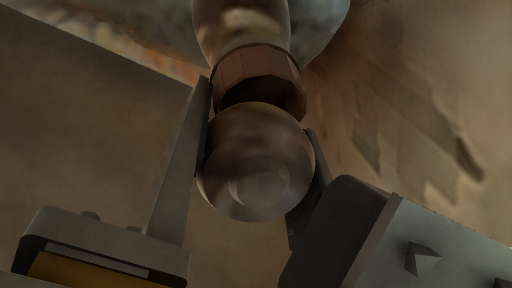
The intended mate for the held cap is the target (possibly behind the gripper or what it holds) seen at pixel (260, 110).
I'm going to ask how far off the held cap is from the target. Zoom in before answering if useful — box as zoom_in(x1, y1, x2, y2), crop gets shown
zoom_in(180, 10, 420, 250)
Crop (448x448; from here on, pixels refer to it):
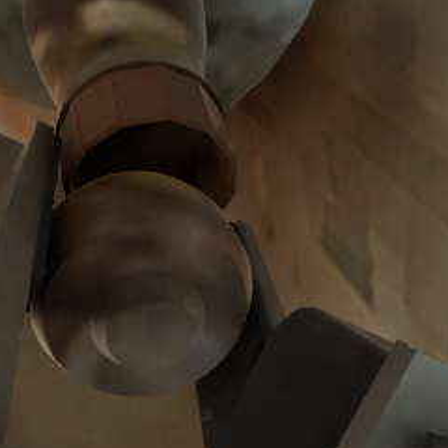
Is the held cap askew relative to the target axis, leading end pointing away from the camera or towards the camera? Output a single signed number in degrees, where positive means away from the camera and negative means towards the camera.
19
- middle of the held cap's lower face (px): [133, 263]
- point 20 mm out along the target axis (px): [166, 258]
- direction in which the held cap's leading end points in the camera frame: [-0.13, -0.46, 0.88]
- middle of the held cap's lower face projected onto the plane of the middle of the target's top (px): [127, 227]
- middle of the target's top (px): [151, 188]
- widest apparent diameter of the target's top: 175 px
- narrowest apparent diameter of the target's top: 131 px
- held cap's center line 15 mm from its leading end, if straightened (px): [143, 320]
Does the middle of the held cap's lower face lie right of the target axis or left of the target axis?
left
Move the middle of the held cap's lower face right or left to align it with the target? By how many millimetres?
6.6 mm right
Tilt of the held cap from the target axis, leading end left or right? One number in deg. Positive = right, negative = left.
-3
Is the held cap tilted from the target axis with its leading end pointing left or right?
left
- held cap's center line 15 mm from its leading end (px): [142, 300]
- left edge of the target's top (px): [64, 205]
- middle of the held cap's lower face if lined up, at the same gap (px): [158, 223]
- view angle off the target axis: 42°
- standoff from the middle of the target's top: 10.7 mm
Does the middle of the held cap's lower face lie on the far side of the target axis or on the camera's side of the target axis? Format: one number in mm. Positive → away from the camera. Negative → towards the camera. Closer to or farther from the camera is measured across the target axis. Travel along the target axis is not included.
9.9
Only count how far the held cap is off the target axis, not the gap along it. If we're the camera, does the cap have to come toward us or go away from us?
toward us
